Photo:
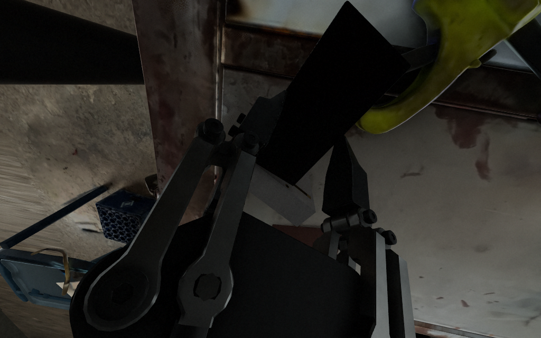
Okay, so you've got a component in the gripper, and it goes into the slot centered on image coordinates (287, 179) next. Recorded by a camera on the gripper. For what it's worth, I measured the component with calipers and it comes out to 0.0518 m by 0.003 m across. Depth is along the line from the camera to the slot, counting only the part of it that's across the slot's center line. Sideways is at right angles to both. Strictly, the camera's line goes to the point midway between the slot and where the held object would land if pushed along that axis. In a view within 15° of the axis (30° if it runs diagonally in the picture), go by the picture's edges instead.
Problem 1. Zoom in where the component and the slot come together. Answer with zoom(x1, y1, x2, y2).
zoom(180, 0, 500, 320)
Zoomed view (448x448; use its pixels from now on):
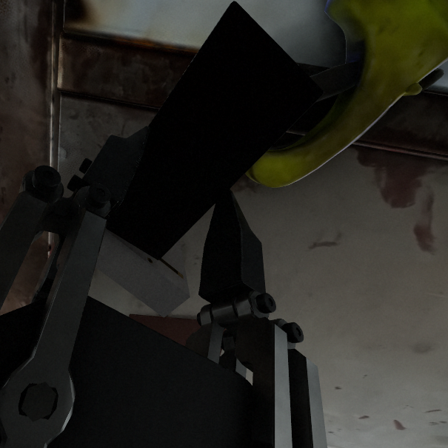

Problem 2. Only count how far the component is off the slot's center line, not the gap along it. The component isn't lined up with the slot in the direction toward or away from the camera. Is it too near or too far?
Too near

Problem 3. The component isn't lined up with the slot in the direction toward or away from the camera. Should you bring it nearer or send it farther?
Farther

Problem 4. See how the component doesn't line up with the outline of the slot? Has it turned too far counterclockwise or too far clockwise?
counterclockwise

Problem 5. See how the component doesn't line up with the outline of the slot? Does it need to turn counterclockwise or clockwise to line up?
clockwise

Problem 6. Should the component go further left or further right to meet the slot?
right

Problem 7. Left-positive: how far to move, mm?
-17.9 mm

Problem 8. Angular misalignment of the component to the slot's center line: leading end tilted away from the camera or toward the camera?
Away

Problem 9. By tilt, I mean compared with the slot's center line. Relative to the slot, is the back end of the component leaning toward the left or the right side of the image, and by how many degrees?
Toward the left side, 2.8 degrees
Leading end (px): [124, 238]
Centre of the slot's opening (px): [150, 251]
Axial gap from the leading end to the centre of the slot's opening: 5.3 mm
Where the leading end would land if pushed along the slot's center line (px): [119, 244]
